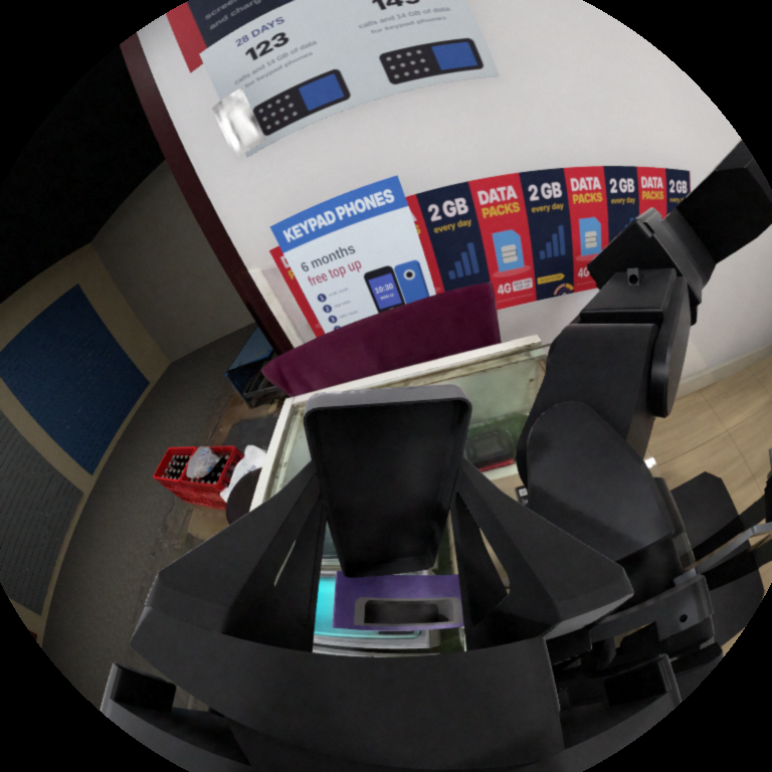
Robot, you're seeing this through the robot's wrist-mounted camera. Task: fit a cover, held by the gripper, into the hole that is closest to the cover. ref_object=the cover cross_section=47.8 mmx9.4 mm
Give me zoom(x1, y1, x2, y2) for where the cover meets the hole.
zoom(270, 370, 620, 720)
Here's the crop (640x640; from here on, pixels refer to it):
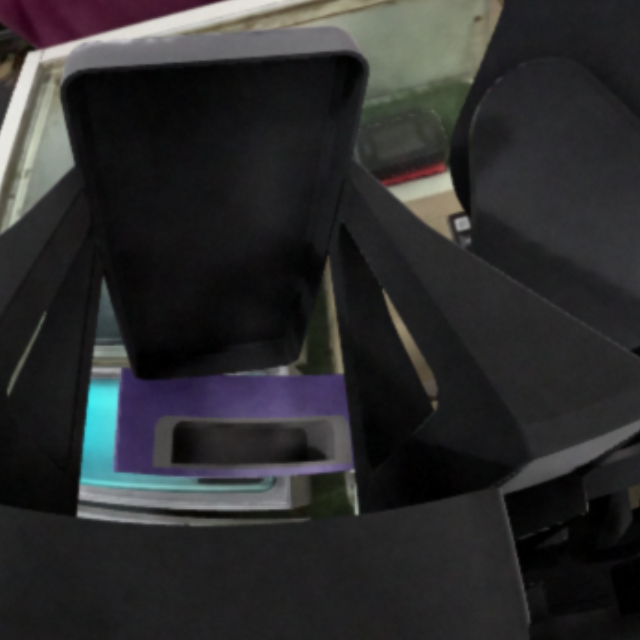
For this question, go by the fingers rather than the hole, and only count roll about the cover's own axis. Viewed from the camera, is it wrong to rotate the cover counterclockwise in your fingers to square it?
Yes
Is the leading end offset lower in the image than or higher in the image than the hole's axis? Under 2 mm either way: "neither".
higher
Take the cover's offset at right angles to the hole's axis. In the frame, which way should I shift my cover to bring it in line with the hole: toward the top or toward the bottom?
bottom
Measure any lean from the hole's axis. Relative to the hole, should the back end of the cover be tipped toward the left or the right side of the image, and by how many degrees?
Toward the right side, 10 degrees
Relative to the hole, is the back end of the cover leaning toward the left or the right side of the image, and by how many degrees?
Toward the left side, 10 degrees
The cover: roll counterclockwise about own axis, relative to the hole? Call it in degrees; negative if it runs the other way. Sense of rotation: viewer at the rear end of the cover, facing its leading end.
6
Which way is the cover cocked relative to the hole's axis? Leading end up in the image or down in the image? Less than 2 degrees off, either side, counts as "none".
down
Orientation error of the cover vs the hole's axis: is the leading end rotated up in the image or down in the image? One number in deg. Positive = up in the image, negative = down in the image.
-13
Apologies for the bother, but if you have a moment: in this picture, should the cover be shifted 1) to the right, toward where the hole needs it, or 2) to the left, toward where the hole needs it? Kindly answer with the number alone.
1
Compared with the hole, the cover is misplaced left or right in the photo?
Left
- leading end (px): (215, 361)
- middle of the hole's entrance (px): (256, 443)
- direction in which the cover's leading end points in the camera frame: [0.00, 0.85, 0.52]
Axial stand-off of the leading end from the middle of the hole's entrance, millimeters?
Can't tell exactly from nearly end-on: about 2 to 22 mm. A side view would help.
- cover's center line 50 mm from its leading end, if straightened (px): (256, 318)
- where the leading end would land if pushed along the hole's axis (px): (205, 371)
